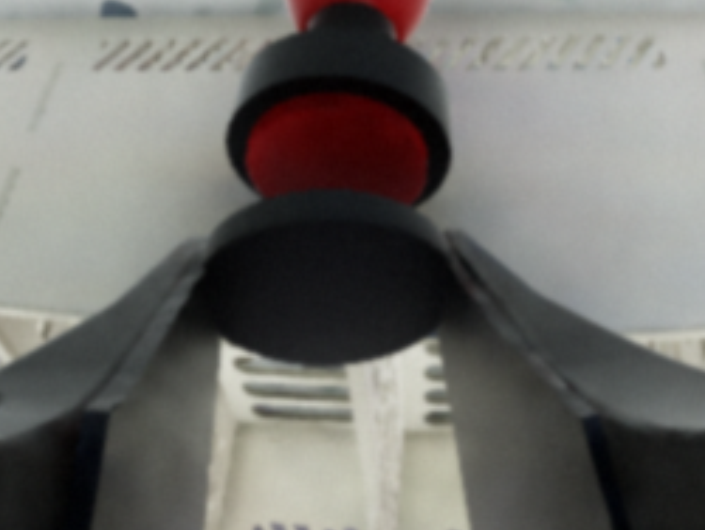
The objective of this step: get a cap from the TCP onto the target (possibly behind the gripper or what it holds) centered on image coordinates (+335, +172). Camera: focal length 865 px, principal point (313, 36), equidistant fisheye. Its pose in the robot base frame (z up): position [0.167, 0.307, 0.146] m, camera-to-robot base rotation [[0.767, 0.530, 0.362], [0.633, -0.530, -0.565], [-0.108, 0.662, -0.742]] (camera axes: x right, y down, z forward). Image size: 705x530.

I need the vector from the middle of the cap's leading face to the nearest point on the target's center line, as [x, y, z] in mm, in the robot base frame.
[-2.1, 2.4, 0.0]
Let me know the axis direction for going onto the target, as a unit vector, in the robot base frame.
[0.00, 0.00, -1.00]
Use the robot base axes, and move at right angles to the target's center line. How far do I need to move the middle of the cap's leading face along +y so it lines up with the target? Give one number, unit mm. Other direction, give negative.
2.4
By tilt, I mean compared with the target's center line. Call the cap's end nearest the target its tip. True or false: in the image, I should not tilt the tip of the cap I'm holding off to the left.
True
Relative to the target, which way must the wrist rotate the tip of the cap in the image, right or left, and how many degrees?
Right, 6 degrees
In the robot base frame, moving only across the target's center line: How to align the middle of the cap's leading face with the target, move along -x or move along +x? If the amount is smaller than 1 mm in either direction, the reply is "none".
-x
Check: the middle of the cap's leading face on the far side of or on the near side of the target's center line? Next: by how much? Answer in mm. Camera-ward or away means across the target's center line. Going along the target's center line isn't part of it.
3.2 mm to the far side
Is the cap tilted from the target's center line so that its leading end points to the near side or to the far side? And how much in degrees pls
4 degrees to the far side
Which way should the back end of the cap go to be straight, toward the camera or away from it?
Away from the camera, by 4°.
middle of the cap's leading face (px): (325, 269)
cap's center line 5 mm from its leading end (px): (326, 295)
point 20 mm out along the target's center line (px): (323, 271)
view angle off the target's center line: 51 degrees
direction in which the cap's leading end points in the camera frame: [-0.01, -0.62, 0.79]
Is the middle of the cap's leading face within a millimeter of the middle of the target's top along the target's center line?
no
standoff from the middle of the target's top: 17.5 mm
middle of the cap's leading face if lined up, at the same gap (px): (325, 258)
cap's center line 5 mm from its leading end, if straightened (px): (322, 296)
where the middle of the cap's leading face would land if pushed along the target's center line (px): (335, 184)
